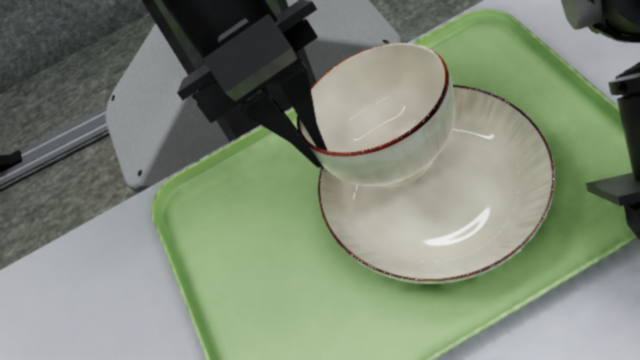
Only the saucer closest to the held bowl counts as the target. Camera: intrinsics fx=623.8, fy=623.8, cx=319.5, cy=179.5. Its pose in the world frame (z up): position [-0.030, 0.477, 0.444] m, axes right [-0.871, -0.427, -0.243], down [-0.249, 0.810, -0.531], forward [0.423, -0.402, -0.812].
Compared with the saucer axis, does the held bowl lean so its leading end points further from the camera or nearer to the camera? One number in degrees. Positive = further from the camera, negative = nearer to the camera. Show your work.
Leading end at (399, 159)
50 mm back along its center line: (377, 113)
If it were straight, that would be at (389, 120)
The difference has a component of 10.4 px further from the camera
At about 1.08 px/mm, that's 10.4 / 1.08 = 9.6 mm
Its upper end leans asin(9.6 / 50) = 11° that way, so its leading end points nearer to the camera
=> -11
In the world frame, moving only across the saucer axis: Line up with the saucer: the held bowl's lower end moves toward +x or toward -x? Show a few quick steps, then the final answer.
Move to the right ≈ 21.4 mm, along [-0.85, -0.52, 0.00]
Move further from the camera ≈ -14.0 mm, along [0.52, -0.85, 0.00]
x: 21.4 × -0.85 + -14.0 × 0.52 = -25.5 mm
=> -x
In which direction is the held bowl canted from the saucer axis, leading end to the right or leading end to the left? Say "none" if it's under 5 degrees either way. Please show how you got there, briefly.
Leading end at (399, 159)
50 mm back along its center line: (377, 113)
If it were straight, that would be at (389, 120)
The difference has a component of 10.7 px to the left
At about 1.39 px/mm, that's 10.7 / 1.39 = 7.7 mm
Its upper end leans asin(7.7 / 50) = 9° that way, so its leading end points to the right
=> right
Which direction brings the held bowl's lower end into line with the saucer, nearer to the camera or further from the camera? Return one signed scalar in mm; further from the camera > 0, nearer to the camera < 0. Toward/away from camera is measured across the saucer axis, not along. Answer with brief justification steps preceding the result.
Leading end at (399, 159), saucer at (430, 173)
Gap along the axis ≈ 8.1 mm
Pushed straight in, it lands at (400, 164)
Its miss has a component of 14.9 px further from the camera
Scale that way ≈ 1.06 px/mm
Offset = 14.9 / 1.06 = 14.1 mm
=> -14.1
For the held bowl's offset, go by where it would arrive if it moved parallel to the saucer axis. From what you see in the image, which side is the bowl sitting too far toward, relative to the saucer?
The left
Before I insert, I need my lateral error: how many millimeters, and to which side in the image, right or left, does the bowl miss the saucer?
21.4 mm, left
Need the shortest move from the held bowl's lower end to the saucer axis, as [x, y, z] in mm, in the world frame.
[-25.5, 0.8, 0.0]
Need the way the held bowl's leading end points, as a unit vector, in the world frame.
[-0.23, 0.08, -0.97]
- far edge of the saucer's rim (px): (411, 89)
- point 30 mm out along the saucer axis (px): (426, 151)
